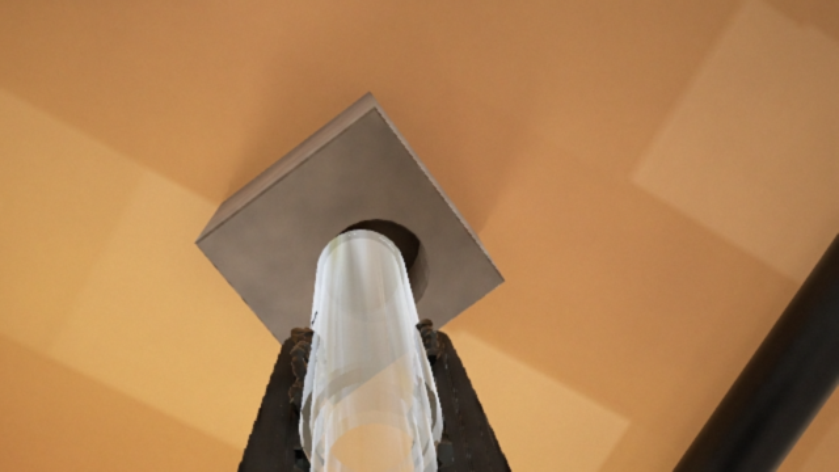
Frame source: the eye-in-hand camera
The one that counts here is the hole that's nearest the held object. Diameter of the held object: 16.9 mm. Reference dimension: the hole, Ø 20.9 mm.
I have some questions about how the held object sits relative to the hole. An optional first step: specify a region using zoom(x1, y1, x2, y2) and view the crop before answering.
zoom(180, 150, 420, 390)
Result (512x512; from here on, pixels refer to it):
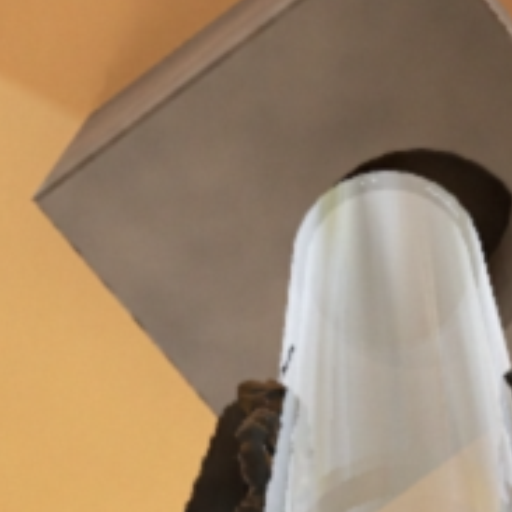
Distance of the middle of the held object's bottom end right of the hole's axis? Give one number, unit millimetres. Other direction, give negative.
-3
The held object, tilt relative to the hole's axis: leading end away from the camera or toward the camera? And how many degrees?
0°
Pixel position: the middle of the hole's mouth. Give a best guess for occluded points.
[419, 260]
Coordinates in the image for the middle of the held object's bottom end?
[387, 259]
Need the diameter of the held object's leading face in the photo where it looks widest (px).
188 px
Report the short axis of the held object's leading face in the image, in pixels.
179 px
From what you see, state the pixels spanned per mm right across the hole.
11.0
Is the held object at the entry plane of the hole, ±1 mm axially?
Yes
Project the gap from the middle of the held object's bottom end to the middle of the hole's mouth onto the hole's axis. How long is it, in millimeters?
0 mm
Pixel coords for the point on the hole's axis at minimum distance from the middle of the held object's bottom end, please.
[419, 261]
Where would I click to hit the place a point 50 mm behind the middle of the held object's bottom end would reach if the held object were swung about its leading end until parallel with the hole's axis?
[399, 472]
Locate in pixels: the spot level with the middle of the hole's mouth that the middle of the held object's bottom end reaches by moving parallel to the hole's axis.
[387, 258]
